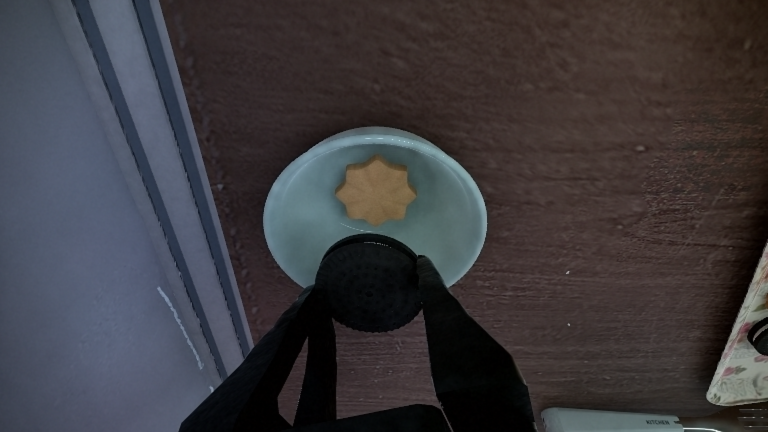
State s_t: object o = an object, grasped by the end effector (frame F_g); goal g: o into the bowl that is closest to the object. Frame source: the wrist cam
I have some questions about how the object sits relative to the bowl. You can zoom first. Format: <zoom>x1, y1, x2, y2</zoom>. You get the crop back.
<zoom>160, 42, 550, 432</zoom>
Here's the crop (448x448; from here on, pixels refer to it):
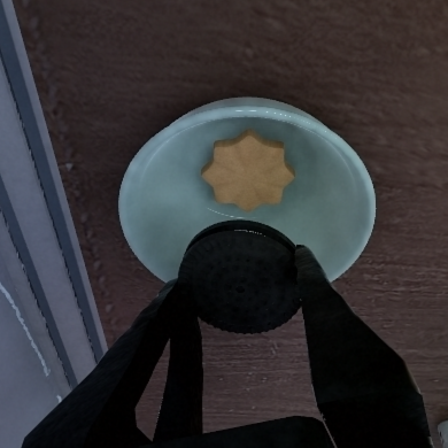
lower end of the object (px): (243, 269)
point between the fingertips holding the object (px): (244, 273)
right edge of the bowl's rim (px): (367, 227)
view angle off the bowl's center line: 41°
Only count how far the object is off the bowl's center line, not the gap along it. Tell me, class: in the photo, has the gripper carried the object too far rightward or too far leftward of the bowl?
It has carried it too far leftward.
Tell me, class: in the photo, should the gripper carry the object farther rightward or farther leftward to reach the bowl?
It should carry it farther rightward.
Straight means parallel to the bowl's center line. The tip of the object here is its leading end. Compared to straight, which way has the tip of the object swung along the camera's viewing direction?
Away from the camera
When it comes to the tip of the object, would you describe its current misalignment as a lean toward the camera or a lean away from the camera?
Away
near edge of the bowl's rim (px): (250, 116)
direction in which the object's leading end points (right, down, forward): [0.09, -0.51, 0.86]
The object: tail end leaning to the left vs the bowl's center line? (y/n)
yes
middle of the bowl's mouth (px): (247, 224)
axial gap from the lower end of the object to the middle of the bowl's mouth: 25 mm
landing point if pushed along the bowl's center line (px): (245, 225)
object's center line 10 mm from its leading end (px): (240, 287)
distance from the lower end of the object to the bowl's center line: 1 mm
